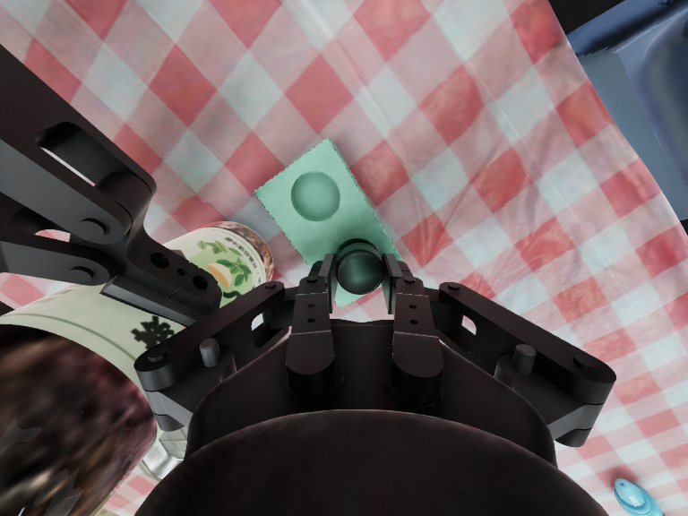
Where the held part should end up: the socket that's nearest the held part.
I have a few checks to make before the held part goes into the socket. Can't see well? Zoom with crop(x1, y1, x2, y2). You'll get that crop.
crop(310, 220, 410, 320)
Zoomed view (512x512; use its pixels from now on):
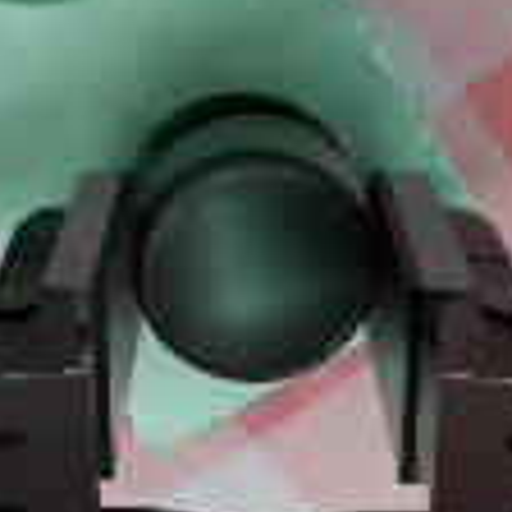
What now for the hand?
Tilt the held part's tail end 5° away from the viewer, pivoting on its leading end. Shift the held part 2 mm to the left and 2 mm toward the viewer. Then slide it straight in.
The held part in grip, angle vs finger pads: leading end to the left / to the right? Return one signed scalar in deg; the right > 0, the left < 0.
0
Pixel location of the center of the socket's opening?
[240, 204]
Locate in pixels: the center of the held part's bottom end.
[253, 226]
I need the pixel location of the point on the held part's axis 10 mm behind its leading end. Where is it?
[253, 252]
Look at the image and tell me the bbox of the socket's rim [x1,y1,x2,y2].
[125, 92, 356, 308]
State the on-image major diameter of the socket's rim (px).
232 px
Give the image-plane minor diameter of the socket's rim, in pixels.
214 px
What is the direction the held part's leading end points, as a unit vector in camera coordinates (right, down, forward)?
[0.05, -0.30, 0.95]
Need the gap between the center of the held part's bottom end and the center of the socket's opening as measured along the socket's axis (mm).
3 mm
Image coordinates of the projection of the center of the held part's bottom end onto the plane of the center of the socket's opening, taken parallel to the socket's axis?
[253, 217]
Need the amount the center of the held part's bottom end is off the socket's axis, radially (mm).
3 mm
